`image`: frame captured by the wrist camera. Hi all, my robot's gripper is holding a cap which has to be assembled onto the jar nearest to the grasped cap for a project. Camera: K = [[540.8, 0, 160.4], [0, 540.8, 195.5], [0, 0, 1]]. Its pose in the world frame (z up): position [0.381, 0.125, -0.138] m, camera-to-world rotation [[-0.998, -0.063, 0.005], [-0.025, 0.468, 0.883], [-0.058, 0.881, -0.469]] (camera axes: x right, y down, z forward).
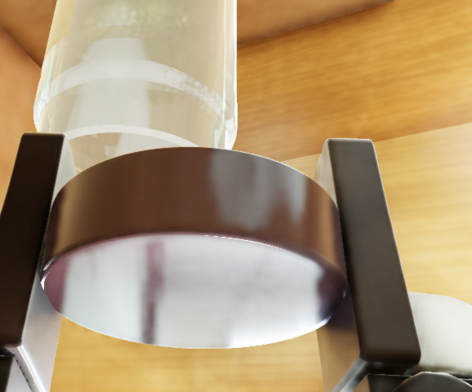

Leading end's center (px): (192, 231)
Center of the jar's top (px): (129, 183)
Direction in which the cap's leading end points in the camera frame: [0.06, -0.84, 0.54]
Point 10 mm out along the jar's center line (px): (124, 230)
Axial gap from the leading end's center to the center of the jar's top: 16.3 mm
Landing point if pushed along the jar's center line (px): (195, 144)
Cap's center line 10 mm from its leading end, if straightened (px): (190, 293)

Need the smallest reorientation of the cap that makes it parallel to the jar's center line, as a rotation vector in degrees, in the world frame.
[-4, 0, 0]

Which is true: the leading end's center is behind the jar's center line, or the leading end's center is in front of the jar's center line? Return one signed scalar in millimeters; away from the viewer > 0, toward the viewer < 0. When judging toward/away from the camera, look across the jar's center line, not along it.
-15.4

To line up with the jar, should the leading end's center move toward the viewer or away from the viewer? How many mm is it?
Away, 15.4 mm

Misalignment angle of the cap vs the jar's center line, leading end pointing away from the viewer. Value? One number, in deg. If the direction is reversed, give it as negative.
4

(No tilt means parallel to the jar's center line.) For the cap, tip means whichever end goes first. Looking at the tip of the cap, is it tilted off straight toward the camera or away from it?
Away

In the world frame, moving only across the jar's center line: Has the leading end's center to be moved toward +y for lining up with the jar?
Yes

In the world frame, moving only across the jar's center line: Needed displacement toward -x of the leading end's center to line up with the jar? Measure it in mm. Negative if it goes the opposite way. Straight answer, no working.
-11.7

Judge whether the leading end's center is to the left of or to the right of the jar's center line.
Right

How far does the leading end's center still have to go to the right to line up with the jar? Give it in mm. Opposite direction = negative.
-11.6

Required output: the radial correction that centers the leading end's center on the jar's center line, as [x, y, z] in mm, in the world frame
[11.7, 15.3, 0.0]
